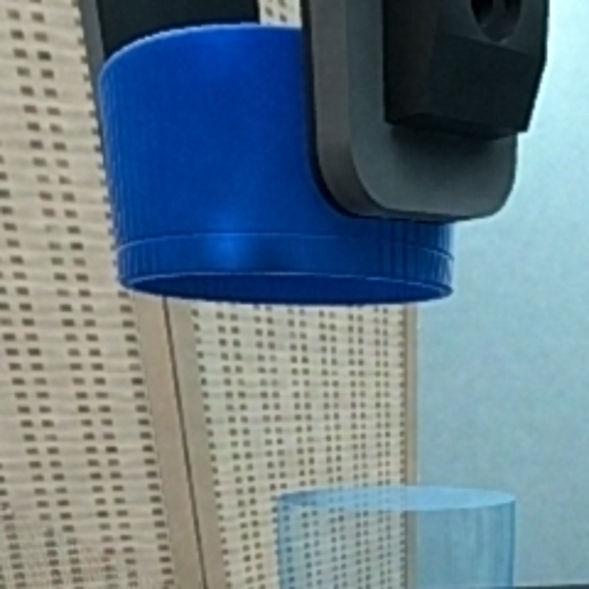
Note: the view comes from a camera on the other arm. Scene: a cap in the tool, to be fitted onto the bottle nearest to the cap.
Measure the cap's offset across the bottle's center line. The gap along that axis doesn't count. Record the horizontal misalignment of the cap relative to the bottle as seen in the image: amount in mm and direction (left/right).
13.3 mm left
